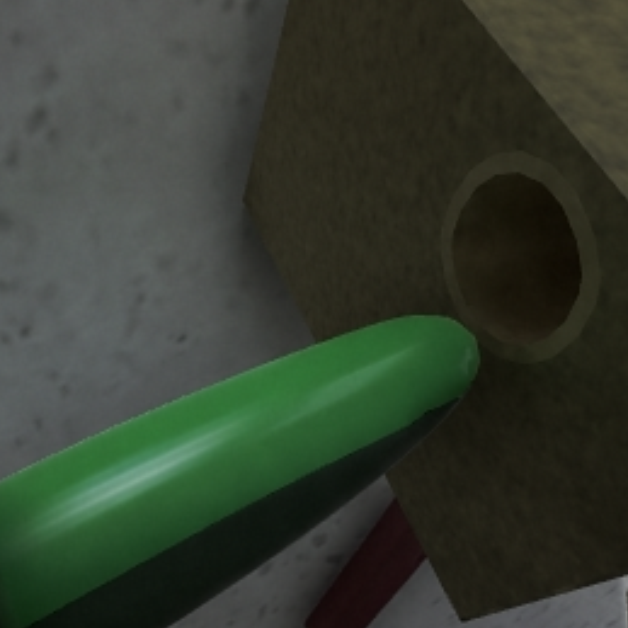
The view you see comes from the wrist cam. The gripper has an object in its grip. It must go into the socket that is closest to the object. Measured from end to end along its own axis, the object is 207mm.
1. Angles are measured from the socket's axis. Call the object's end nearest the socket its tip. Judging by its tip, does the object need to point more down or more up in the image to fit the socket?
down
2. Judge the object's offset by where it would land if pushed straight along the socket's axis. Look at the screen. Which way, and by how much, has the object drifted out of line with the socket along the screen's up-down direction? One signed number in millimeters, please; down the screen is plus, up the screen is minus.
+5.8 mm
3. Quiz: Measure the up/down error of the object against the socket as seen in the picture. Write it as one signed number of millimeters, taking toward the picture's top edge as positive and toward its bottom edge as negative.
-5.8 mm
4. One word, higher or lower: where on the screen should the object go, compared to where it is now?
higher
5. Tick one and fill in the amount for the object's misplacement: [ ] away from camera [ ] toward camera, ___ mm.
Away from camera, 4.4 mm
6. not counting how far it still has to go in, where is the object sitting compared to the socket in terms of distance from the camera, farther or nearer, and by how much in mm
farther, 4.4 mm
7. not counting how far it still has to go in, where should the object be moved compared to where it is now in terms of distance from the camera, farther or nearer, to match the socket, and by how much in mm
nearer, 4.4 mm
